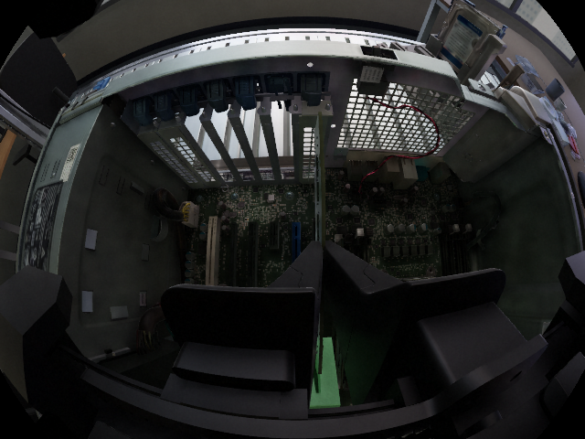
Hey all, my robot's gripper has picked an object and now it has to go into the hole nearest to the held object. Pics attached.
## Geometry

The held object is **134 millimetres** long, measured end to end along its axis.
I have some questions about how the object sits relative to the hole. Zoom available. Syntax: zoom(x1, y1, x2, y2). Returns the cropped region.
zoom(200, 140, 480, 420)
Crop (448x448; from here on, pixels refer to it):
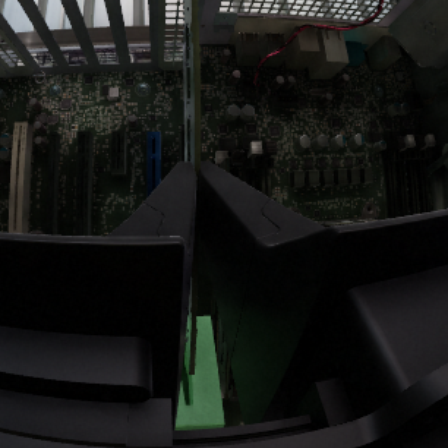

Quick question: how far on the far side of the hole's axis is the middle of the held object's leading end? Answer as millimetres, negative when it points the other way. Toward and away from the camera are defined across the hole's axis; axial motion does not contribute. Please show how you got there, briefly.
Leading end at (188, 348), hole at (186, 370)
Gap along the axis ≈ 10.6 mm
Pushed straight in, it lands at (187, 362)
Its miss has a component of 8.0 px farther from the camera
Scale that way ≈ 2.0 px/mm
Offset = 8.0 / 2.0 = 4.0 mm
Answer: +4.0

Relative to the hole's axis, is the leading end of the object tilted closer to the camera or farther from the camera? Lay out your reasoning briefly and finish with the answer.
If it were straight, the object would be seen about 35° from end-on
It's seen about 50° from end-on
Its back end leans 50 - 35 = 15° farther from the camera, so its leading end points closer to the camera
Answer: closer

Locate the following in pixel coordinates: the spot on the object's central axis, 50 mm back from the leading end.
(192, 230)

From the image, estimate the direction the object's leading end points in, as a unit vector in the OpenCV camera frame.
[0.02, 1.00, 0.08]

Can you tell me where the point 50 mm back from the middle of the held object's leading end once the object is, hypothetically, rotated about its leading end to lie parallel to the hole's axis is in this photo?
(196, 252)

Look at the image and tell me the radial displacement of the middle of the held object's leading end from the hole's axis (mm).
4.0 mm
